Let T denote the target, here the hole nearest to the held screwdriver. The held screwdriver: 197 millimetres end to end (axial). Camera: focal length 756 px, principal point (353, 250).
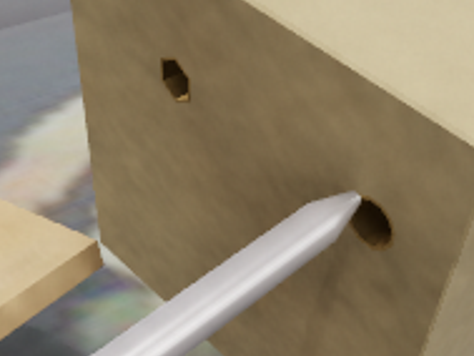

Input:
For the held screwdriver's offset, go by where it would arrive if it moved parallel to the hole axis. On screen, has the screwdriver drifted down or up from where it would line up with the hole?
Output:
Up
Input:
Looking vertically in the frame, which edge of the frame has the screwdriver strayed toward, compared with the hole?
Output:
The top edge
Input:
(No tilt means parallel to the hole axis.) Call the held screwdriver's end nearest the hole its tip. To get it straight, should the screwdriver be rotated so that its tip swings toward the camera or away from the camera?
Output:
Away from the camera
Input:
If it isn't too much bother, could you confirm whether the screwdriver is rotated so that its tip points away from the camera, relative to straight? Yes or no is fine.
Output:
No
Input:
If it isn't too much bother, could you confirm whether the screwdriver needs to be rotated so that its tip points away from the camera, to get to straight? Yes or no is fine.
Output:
Yes
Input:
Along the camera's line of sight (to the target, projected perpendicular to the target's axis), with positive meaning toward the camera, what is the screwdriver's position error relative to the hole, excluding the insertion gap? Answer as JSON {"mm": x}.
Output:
{"mm": 1.4}
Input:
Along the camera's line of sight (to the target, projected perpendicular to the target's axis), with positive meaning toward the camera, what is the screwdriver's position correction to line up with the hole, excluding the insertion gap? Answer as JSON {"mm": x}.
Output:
{"mm": -1.4}
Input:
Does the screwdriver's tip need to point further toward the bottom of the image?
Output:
Yes
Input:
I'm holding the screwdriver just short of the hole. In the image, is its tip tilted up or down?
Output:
Up
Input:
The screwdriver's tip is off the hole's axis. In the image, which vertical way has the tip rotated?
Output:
Up
